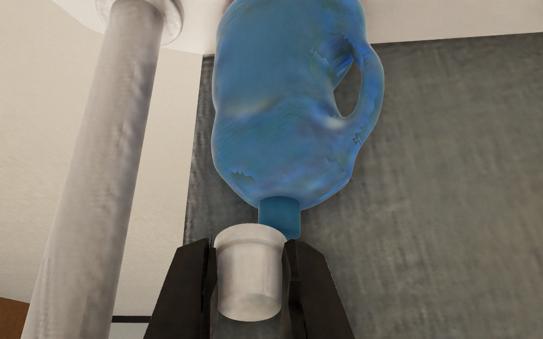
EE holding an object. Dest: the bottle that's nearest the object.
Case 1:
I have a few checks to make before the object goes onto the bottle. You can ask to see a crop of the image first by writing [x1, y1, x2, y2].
[190, 159, 370, 339]
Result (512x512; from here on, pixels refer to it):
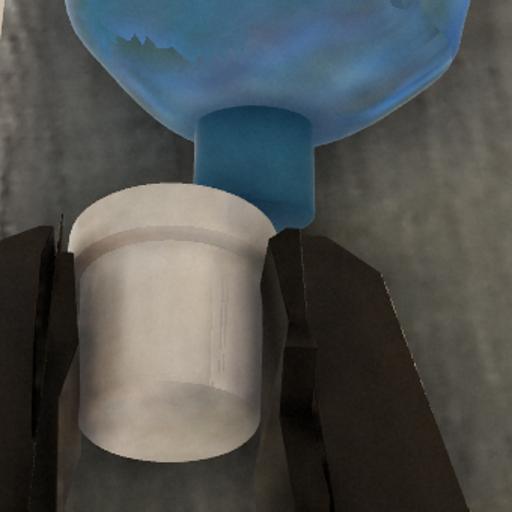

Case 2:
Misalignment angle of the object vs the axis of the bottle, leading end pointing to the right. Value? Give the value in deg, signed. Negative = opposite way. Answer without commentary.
-1

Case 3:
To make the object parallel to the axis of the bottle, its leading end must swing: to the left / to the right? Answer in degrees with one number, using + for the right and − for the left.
1

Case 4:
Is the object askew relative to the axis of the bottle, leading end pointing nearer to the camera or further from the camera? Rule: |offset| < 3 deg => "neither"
Further

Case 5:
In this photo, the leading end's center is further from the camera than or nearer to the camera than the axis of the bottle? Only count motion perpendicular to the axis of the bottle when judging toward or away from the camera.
Nearer

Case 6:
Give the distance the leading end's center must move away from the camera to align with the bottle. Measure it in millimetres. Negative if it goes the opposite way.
2.0

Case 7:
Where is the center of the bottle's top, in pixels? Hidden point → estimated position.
(253, 219)

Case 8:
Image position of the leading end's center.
(174, 241)

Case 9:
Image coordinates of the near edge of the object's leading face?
(172, 180)

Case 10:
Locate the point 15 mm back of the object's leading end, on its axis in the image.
(170, 354)

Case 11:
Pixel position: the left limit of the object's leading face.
(70, 240)

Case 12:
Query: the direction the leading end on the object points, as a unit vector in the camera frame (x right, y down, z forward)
[-0.01, -0.72, 0.69]

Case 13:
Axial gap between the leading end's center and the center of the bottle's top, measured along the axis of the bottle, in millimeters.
3.7 mm

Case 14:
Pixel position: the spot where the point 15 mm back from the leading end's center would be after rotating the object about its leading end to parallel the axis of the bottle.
(169, 367)

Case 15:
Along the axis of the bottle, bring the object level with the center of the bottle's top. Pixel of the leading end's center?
(175, 212)
